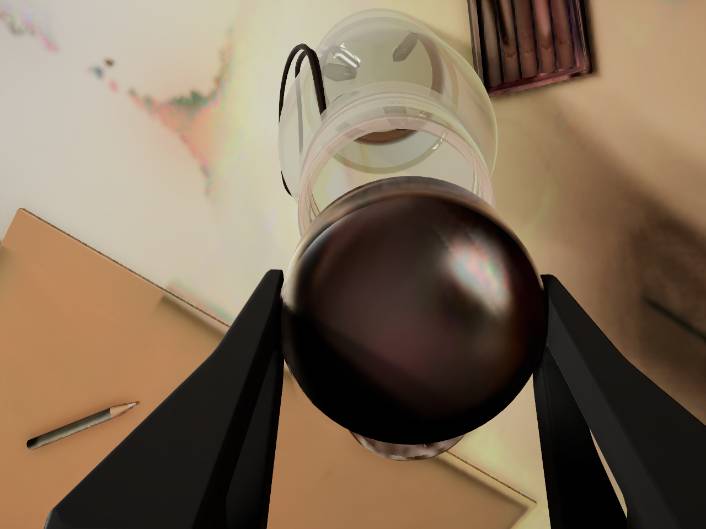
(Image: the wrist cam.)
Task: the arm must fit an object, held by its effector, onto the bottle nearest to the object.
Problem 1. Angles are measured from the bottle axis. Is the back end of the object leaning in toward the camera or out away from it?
toward
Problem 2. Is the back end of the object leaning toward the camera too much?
Yes
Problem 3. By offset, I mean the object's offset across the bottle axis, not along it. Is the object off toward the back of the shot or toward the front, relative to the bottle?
Toward the back
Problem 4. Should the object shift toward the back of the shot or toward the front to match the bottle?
Toward the front
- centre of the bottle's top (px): [397, 216]
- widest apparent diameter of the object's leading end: 242 px
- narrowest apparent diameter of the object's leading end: 227 px
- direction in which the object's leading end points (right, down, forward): [0.02, -0.28, 0.96]
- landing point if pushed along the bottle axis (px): [404, 272]
